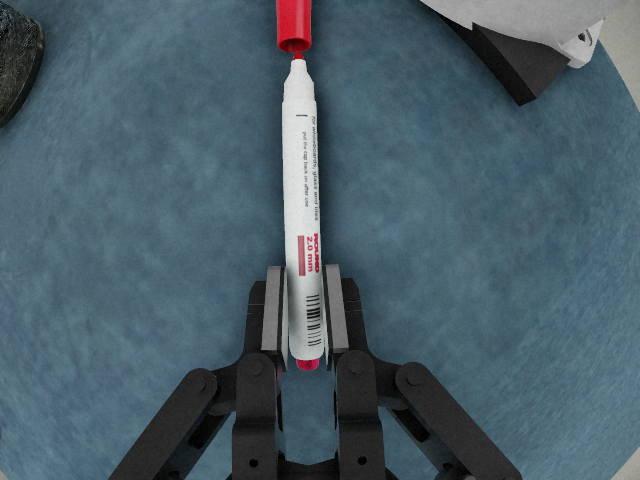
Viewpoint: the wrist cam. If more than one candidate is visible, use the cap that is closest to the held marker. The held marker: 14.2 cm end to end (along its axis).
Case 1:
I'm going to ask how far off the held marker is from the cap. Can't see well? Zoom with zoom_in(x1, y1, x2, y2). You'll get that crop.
zoom_in(240, 20, 340, 120)
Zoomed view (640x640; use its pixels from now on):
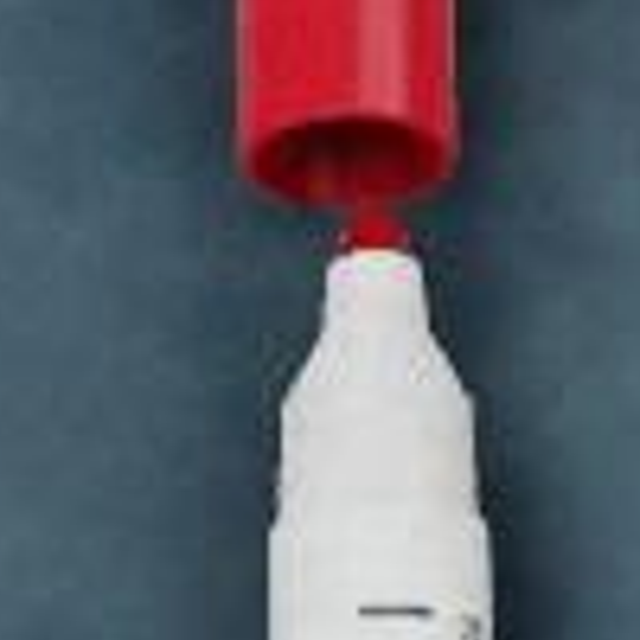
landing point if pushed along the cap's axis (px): (372, 152)
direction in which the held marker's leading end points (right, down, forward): [-0.03, -1.00, -0.08]

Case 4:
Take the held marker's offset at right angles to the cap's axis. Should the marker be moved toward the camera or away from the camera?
away from the camera

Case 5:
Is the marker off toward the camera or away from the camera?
toward the camera
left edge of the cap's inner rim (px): (253, 167)
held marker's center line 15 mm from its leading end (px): (376, 385)
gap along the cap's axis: 4 mm
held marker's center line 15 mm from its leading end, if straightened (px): (378, 387)

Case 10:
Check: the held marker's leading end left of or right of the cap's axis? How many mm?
2 mm right

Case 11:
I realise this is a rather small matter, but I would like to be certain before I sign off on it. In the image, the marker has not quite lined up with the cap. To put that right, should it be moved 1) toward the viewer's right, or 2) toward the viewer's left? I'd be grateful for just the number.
2
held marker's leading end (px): (373, 199)
